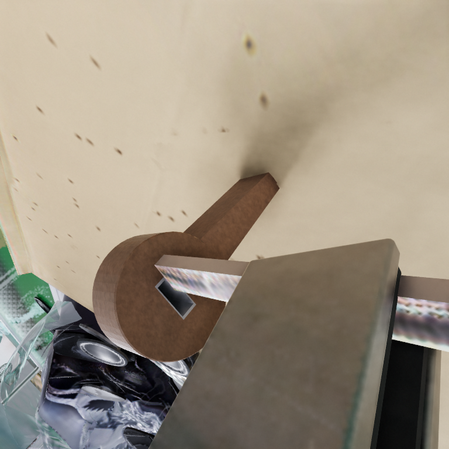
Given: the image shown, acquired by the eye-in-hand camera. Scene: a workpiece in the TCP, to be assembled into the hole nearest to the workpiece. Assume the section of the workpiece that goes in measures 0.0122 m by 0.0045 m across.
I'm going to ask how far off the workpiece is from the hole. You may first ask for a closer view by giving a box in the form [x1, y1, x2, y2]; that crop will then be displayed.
[120, 210, 270, 360]
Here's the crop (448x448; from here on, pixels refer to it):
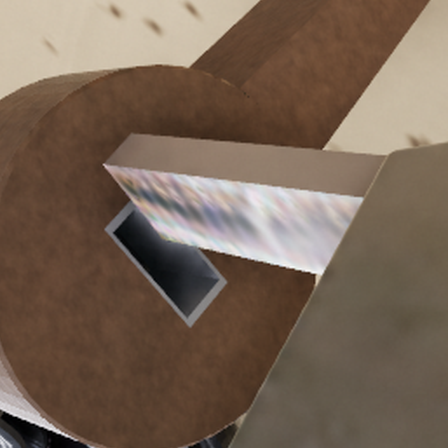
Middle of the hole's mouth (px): (167, 256)
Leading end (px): (143, 186)
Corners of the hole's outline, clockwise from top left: (147, 193), (220, 279), (187, 318), (112, 233)
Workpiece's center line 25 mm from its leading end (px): (286, 210)
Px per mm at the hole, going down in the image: 9.2
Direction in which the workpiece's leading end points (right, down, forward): [-0.63, 0.00, 0.78]
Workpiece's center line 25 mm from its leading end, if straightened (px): (278, 192)
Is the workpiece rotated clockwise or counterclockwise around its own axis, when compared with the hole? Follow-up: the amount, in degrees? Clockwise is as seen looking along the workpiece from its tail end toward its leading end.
Counterclockwise, 2 deg
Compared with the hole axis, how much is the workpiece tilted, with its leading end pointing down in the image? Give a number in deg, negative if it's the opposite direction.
-4
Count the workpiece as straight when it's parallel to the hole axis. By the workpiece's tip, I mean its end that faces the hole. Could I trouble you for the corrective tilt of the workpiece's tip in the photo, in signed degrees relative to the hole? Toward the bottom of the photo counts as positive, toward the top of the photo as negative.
+4°
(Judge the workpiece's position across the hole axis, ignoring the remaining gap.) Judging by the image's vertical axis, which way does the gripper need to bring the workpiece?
Down
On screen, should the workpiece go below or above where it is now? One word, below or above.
below
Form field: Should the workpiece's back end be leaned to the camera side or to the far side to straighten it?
The back end should be leaned 3° to the camera side.
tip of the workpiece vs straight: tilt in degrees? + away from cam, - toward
-3°
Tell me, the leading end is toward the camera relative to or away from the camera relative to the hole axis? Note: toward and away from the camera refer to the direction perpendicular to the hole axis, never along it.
Toward
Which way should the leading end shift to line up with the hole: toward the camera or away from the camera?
Away
